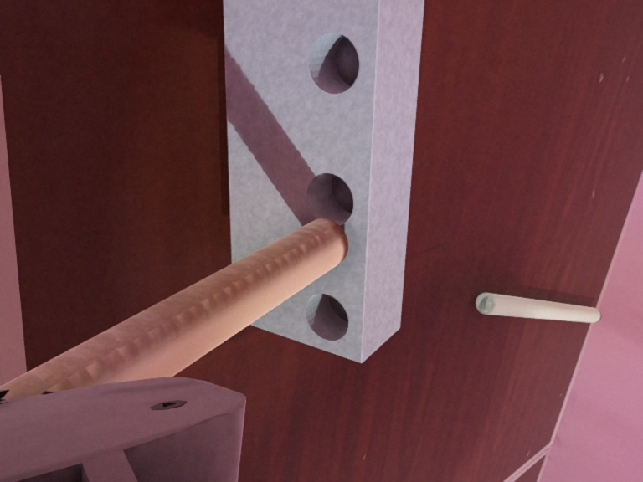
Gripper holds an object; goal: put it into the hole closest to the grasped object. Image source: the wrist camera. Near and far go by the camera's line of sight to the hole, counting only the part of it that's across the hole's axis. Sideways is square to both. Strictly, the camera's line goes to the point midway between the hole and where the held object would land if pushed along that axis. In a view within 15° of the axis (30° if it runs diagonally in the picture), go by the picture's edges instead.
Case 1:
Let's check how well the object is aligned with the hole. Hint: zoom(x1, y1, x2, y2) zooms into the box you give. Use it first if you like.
zoom(210, 140, 410, 340)
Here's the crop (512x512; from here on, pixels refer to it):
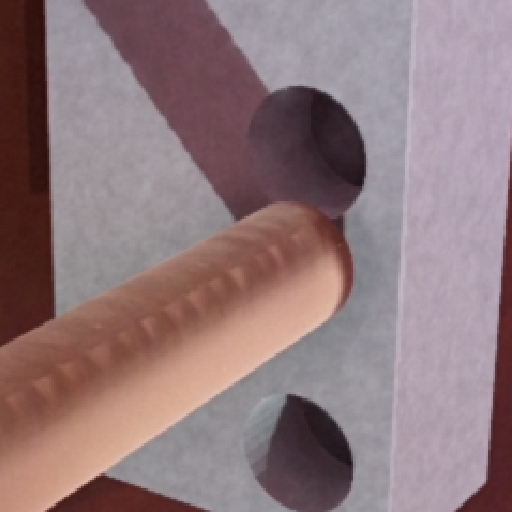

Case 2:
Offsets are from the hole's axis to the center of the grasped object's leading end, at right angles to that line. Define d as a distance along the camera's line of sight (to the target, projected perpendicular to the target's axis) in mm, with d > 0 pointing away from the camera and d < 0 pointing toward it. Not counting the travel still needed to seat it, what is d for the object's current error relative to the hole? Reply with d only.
5.1

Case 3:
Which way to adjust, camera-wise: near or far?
Near.

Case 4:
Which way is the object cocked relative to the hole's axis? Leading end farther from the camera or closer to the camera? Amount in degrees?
farther, 2°

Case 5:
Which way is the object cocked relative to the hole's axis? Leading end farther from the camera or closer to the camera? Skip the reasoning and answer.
farther

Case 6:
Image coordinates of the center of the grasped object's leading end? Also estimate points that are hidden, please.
(297,262)

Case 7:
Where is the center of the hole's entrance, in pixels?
(305,154)

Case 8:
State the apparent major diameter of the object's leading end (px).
127 px

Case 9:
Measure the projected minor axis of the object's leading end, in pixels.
104 px

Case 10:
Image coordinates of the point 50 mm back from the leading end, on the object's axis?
(37,418)

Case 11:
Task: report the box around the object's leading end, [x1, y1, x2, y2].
[243, 200, 353, 322]

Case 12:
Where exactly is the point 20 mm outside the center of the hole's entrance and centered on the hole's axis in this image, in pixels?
(211,198)

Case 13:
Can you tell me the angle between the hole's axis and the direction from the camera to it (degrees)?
35°

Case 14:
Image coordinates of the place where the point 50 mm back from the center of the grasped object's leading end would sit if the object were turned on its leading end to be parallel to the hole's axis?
(23,417)

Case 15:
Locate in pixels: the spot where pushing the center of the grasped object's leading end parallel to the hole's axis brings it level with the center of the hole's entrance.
(317,251)
